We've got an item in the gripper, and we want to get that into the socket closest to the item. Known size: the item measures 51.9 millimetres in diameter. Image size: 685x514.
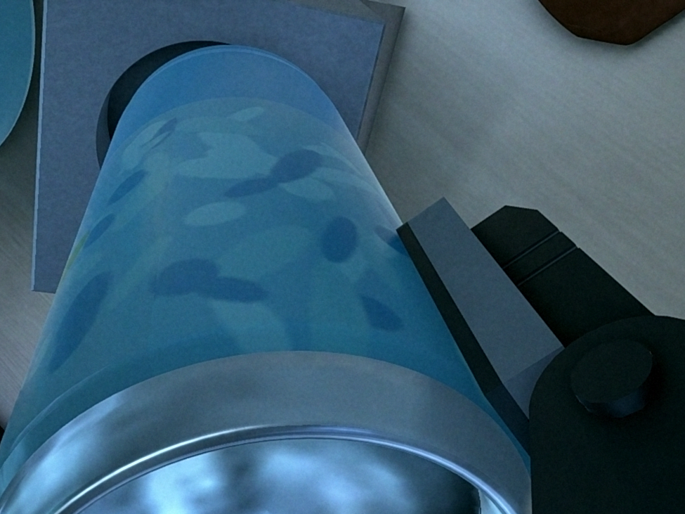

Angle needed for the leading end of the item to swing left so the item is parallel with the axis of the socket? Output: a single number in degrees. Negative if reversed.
-0.5

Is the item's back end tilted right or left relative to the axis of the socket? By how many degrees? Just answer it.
right, 0.5°

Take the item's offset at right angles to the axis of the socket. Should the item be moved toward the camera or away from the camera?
away from the camera

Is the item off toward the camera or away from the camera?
toward the camera

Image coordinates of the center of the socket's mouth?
(207, 151)

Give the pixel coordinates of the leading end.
(233, 159)

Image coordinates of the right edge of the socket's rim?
(314, 151)

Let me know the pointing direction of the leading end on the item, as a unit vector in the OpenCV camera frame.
[-0.16, -0.47, 0.87]

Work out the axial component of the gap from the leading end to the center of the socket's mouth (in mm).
25.0 mm

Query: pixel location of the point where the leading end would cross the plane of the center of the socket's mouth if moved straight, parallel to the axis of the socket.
(231, 127)
